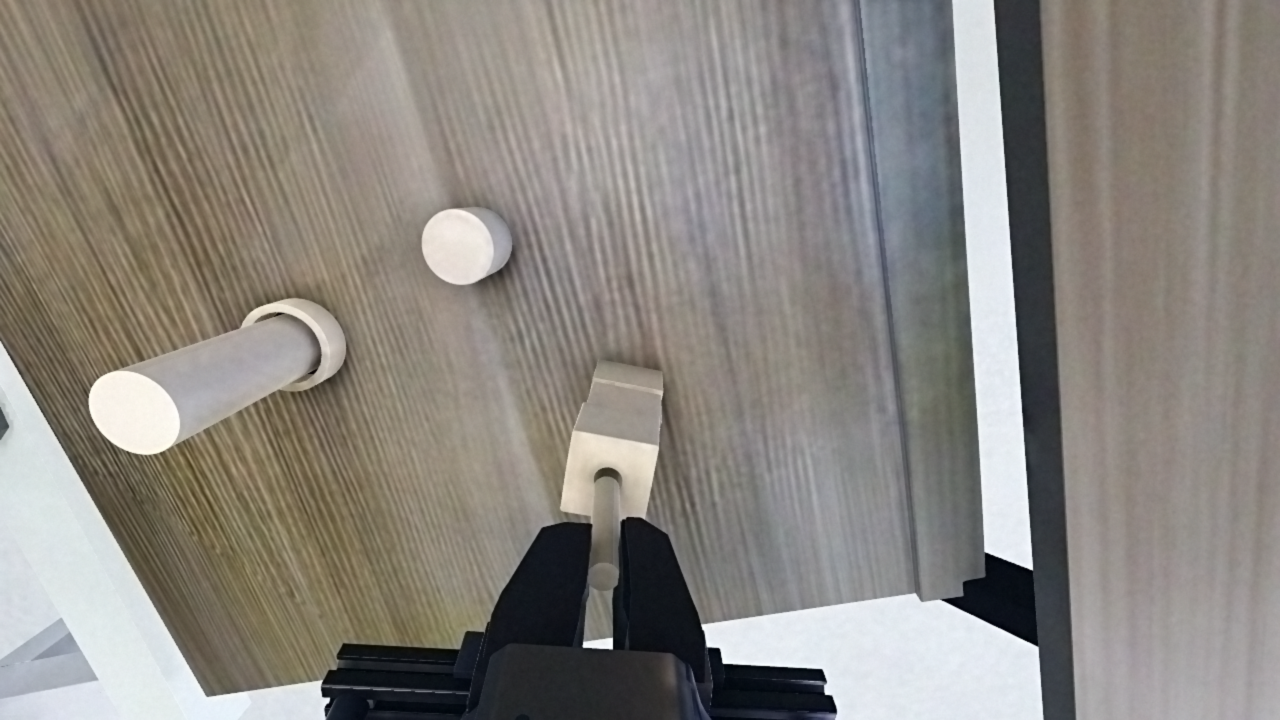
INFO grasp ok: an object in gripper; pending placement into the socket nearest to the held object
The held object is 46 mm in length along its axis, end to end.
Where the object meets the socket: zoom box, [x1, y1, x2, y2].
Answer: [560, 440, 680, 560]
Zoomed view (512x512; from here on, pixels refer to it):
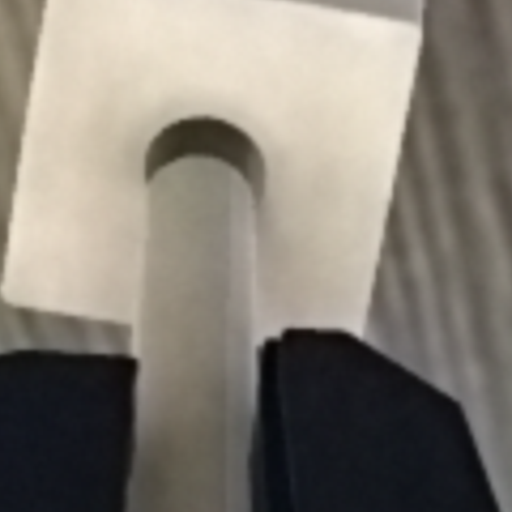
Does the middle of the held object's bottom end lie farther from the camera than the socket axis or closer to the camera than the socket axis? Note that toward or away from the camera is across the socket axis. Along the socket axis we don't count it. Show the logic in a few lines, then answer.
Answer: Leading end at [197, 203], socket at [205, 172]
Gap along the axis ≈ 1.2 mm
Pushed straight in, it lands at [199, 195]
Its miss has a component of 23.3 px farther from the camera
Scale that way ≈ 11.42 px/mm
Offset = 23.3 / 11.42 = 2.0 mm
So: farther
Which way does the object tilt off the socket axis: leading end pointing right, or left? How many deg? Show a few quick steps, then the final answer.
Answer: Leading end at [197, 203]
30 mm back along its center line: [190, 425]
If it were straight, that would be at [159, 435]
The difference has a component of 29.9 px right
At about 15.23 px/mm, that's 29.9 / 15.23 = 2.0 mm
Its back end leans asin(2.0 / 30) = 4° that way, so its leading end points left
So: 4° left
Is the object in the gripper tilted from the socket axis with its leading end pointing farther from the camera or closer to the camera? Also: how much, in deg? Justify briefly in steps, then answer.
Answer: If it were straight, the object would be seen about 30° from end-on
It's seen about 28° from end-on
Its back end leans 30 - 28 = 2° closer to the camera, so its leading end points farther from the camera
So: 2° farther
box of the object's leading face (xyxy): [142, 153, 253, 252]
